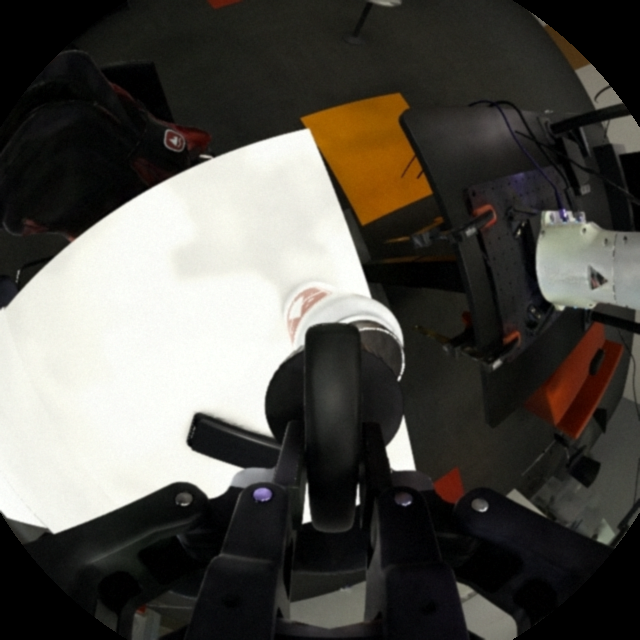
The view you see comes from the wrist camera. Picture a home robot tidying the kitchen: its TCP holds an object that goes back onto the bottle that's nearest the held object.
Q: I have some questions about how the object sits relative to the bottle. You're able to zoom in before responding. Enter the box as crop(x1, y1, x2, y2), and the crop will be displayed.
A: crop(150, 220, 450, 520)
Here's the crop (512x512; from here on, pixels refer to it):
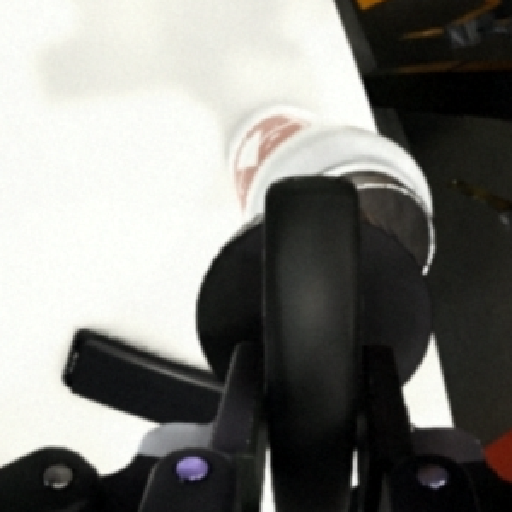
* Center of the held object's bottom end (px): [315, 299]
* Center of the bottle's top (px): [372, 253]
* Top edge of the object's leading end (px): [317, 197]
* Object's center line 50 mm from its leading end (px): [312, 386]
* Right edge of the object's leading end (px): [417, 296]
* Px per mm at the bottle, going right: 2.4
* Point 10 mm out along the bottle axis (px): [381, 262]
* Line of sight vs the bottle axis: 31°
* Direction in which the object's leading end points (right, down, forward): [0.06, -0.12, 0.99]
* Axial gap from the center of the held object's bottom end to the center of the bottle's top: 27 mm
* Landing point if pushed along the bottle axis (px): [298, 266]
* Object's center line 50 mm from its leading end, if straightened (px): [364, 396]
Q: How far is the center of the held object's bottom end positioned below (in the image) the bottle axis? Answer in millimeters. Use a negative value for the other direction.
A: 3
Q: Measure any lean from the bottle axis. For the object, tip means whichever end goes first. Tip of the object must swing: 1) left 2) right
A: 1
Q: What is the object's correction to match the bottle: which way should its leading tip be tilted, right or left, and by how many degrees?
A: Left, 14 degrees
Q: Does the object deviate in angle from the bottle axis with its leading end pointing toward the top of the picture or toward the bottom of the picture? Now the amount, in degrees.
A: Down, 5°
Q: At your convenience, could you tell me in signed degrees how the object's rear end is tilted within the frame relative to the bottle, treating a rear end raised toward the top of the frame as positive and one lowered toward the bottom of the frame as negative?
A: +5°
